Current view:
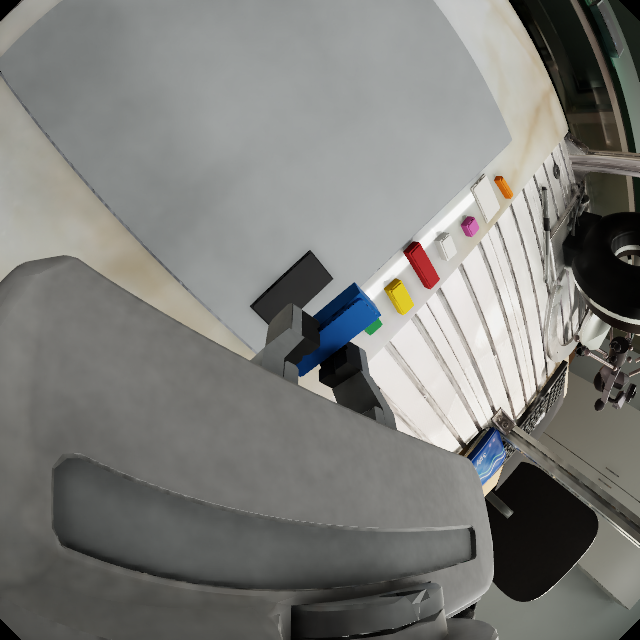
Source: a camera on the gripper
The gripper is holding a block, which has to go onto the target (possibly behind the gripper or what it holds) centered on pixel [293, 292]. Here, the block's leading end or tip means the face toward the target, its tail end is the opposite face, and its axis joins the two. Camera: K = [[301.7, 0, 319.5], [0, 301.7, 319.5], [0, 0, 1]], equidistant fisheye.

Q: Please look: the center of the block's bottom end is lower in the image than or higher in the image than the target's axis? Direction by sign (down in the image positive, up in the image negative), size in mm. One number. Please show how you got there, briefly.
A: Leading end at (324, 326), target at (293, 292)
Gap along the axis ≈ 99.8 mm
Pushed straight on, it lands at (274, 280)
Its miss has a component of 13.8 px up in the image
Scale that way ≈ 1.26 px/mm
Offset = 13.8 / 1.26 = 11.0 mm
Answer: -11.0
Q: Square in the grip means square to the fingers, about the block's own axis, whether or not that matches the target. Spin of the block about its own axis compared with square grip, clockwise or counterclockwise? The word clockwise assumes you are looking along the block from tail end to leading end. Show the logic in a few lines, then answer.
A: Across its leading end, its midline runs from (287, 356) to (365, 293)
Square in the fingers, that would run from (292, 359) to (360, 289)
So it's rolled about 8° clockwise
Answer: Clockwise
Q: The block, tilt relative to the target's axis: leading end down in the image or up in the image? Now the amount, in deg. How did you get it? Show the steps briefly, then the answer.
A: Leading end at (324, 326)
10 mm back along its center line: (328, 339)
If it were straight, that would be at (333, 334)
The difference has a component of 4.8 px down in the image
At about 2.12 px/mm, that's 4.8 / 2.12 = 2.3 mm
Its tail end leans asin(2.3 / 10) = 13° that way, so its leading end points up in the image
Answer: 13° up
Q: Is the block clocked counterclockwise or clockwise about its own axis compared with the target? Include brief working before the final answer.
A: Across its leading end, its midline runs from (287, 356) to (365, 293)
Matched to the target, that would run from (283, 353) to (368, 296)
So it's rolled about 6° counterclockwise
Answer: Counterclockwise
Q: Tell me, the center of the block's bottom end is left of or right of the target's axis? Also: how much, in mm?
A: 15.2 mm left
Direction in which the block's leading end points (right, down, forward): [-0.15, -0.55, 0.82]
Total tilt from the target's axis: 18°
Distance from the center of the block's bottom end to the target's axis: 18.7 mm
